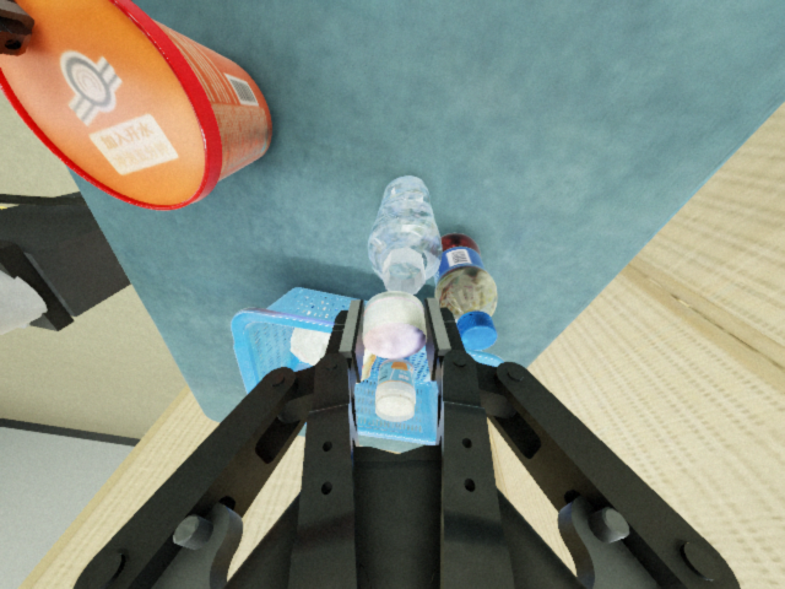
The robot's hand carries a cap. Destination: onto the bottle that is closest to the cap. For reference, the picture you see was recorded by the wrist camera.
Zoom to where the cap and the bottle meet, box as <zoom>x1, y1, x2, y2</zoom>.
<zoom>310, 230, 450, 370</zoom>
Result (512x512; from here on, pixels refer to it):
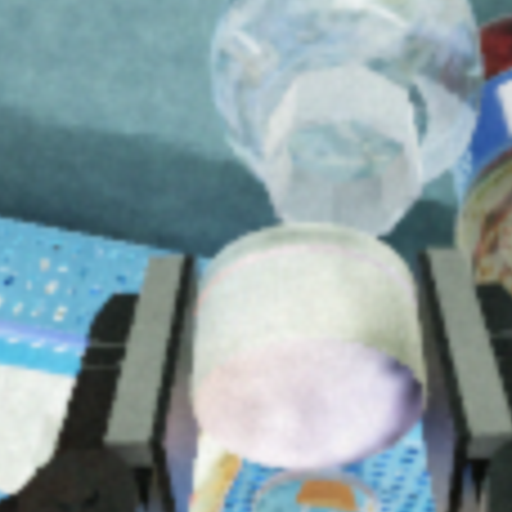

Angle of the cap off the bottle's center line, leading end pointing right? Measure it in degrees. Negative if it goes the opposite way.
-5

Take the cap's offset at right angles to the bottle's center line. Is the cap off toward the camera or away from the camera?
away from the camera

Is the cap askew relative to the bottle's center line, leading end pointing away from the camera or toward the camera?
Toward

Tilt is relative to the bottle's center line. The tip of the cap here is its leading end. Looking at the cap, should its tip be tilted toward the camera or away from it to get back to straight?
away

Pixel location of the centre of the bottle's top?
[342, 180]

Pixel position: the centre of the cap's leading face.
[306, 298]

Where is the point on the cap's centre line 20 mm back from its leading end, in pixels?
[309, 411]

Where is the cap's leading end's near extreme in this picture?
[310, 221]

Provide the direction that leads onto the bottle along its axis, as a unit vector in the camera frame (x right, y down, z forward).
[0.06, -0.60, 0.80]

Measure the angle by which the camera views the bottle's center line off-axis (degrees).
33°

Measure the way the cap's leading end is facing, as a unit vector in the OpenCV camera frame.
[-0.02, -0.70, 0.71]

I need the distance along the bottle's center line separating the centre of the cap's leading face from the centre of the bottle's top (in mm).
23.1 mm

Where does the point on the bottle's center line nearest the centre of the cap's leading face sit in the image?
[338, 267]

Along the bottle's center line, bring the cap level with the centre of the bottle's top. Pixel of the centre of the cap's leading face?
[313, 210]
